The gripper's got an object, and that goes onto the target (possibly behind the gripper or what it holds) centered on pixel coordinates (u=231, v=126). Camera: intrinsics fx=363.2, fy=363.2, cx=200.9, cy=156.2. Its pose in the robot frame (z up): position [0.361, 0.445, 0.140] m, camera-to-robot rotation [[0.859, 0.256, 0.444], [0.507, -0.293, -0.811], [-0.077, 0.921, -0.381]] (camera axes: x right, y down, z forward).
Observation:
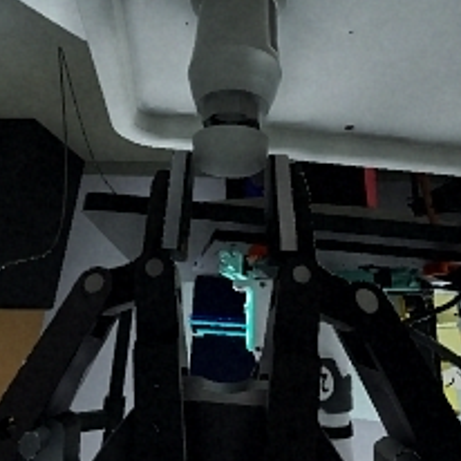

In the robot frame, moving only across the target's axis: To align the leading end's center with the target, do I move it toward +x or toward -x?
+x
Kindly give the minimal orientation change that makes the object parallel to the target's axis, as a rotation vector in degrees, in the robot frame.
[0, -1, 0]
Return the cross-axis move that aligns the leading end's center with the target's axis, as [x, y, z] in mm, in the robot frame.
[1.9, -2.5, 0.0]
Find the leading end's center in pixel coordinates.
(230, 142)
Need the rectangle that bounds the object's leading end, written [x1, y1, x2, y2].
[191, 124, 269, 157]
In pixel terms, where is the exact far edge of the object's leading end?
(229, 157)
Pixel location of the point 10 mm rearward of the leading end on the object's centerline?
(229, 166)
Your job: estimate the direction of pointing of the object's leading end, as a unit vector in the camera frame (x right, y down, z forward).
[0.06, -0.92, 0.38]
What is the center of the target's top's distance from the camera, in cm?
14.7 cm
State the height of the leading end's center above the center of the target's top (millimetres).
8.5 mm
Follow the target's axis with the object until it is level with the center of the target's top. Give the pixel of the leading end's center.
(231, 122)
